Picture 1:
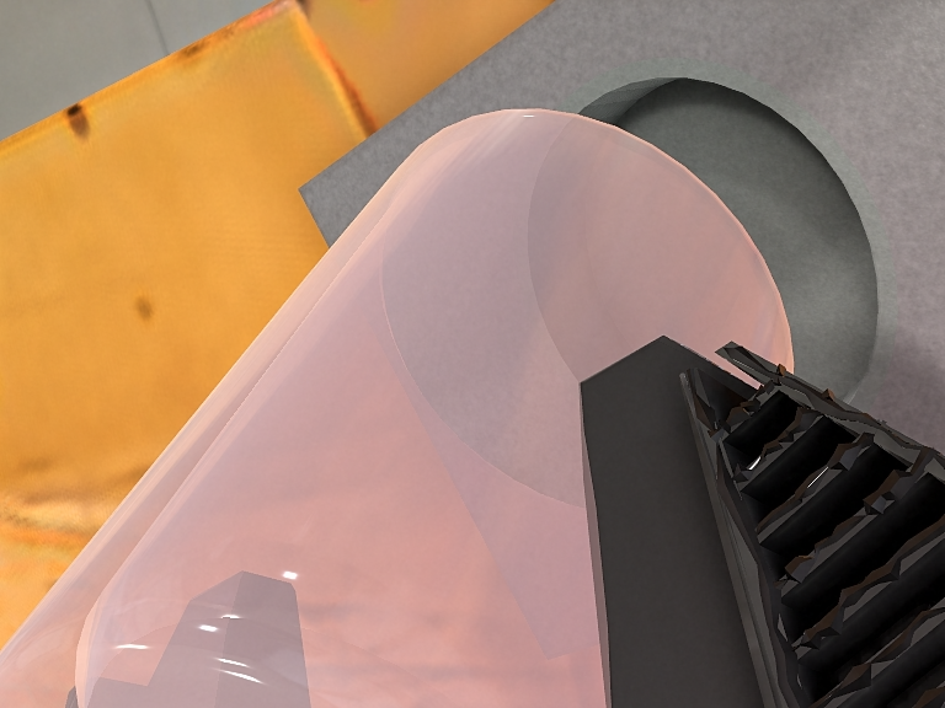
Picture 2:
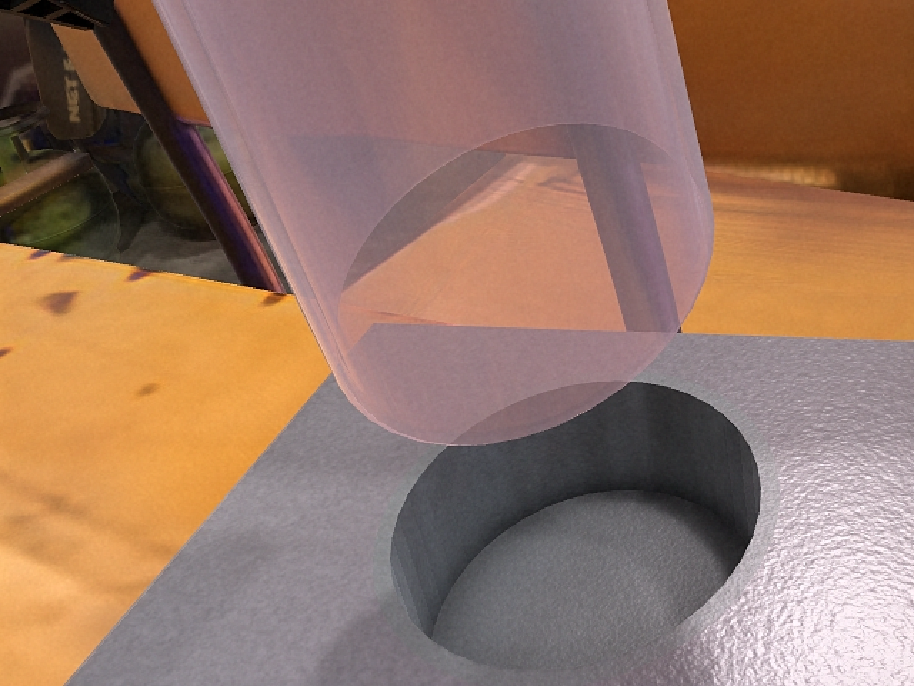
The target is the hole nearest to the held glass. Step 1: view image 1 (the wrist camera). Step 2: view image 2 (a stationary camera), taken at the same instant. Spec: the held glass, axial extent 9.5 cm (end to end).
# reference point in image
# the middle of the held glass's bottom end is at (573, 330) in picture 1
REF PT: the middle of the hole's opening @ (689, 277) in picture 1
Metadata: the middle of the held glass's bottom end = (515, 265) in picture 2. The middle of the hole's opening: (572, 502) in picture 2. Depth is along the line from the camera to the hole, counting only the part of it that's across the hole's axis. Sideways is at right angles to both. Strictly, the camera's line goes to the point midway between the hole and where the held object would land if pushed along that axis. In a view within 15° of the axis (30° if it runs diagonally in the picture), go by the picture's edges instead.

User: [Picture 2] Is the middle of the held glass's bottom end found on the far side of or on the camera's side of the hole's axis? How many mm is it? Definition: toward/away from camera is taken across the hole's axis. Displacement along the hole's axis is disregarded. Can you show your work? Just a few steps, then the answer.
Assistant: Picture 2: leading end at (515, 265), hole at (572, 502)
Picture 1: leading end at (573, 330), hole at (689, 277)
Let g be the gap along the axis, d the offset away from picture 2's camera, and s the offset to the right in picture 2
s ≈ -1.0 mm
In picture 2 it looks 34.9 mm out along the axis: 0.77 g + 0.64 d = 34.9
In picture 1 it looks -2.4 mm across the axis (down is positive): -0.93 d - 0.37 s = -2.4
Solving: g = 42.8 mm, d = 3.0 mm
Answer: 3.0 mm to the far side
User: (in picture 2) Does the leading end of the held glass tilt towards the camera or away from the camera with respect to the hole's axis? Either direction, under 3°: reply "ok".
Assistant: Away
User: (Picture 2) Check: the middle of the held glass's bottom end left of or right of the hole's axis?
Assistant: Left
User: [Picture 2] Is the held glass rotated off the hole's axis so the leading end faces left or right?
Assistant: Right
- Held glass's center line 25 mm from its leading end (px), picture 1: (529, 423)
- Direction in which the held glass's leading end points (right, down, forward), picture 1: [0.29, -0.47, 0.83]
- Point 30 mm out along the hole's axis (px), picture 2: (539, 349)
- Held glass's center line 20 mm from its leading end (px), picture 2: (480, 159)
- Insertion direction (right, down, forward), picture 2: [0.22, 0.84, 0.50]
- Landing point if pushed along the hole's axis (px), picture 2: (564, 492)
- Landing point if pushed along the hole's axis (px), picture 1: (673, 271)
